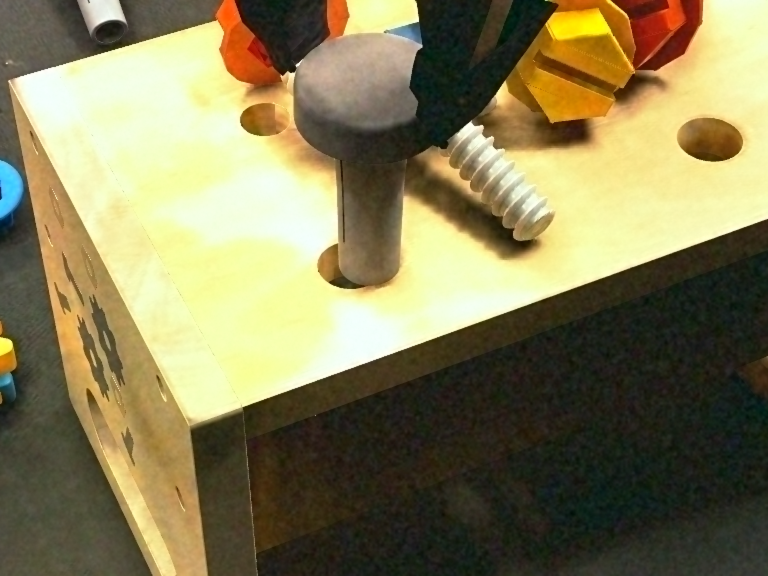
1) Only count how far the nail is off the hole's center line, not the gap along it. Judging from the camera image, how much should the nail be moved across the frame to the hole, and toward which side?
4.2 mm toward the left
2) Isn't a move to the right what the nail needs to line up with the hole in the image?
No
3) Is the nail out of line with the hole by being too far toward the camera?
Yes
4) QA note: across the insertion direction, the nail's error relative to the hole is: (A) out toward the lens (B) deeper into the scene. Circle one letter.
A
